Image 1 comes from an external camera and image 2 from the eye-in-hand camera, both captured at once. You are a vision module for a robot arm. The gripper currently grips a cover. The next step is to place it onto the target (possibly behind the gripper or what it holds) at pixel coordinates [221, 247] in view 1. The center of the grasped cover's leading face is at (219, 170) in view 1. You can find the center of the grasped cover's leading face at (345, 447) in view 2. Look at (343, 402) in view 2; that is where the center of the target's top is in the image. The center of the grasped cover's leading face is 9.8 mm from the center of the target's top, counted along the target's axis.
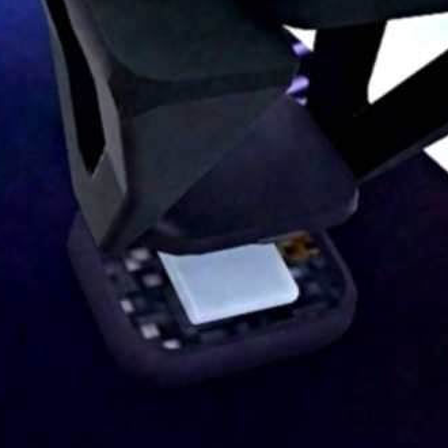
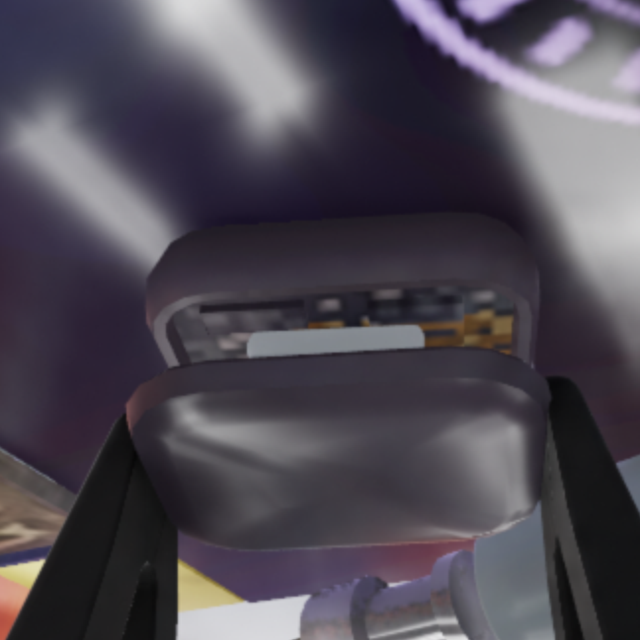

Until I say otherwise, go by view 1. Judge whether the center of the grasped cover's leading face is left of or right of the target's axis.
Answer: left
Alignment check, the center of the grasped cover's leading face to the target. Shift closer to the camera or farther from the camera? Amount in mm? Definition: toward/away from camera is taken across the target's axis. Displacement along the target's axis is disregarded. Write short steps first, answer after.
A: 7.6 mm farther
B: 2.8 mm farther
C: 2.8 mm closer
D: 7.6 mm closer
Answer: View 1: leading end at (219, 170), target at (221, 247)
View 2: leading end at (345, 447), target at (343, 402)
Let g be the gap along the axis, d the offset away from view 1's camera, and s the offset to the right in view 1
s ≈ -4.4 mm
In view 1 it looks 12.1 mm out along the axis: 0.66 g + 0.75 d + 0.01 s = 12.1
In view 2 it looks 4.7 mm out along the axis: 0.89 g - 0.39 d + 0.24 s = 4.7
Solving: g = 9.8 mm, d = 7.6 mm
Answer: D
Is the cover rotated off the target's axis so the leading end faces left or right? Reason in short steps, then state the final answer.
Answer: Leading end at (219, 170)
10 mm back along its center line: (230, 125)
If it were straight, that would be at (231, 128)
The difference has a component of 2.9 px left
At about 6.11 px/mm, that's 2.9 / 6.11 = 0.5 mm
Its rear end leans asin(0.5 / 10) = 3° that way, so its leading end points right
Answer: right
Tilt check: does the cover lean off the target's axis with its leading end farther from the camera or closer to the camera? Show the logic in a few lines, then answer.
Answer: Leading end at (219, 170)
10 mm back along its center line: (230, 125)
If it were straight, that would be at (231, 128)
The difference has a component of 3.3 px farther from the camera
At about 4.17 px/mm, that's 3.3 / 4.17 = 0.8 mm
Its rear end leans asin(0.8 / 10) = 5° that way, so its leading end points closer to the camera
Answer: closer
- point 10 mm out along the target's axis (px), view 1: (234, 208)
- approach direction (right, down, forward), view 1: [-0.21, 0.71, 0.67]
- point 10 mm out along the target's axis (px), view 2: (343, 481)
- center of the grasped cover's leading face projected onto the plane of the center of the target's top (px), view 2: (345, 366)
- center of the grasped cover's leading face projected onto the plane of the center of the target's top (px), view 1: (207, 208)
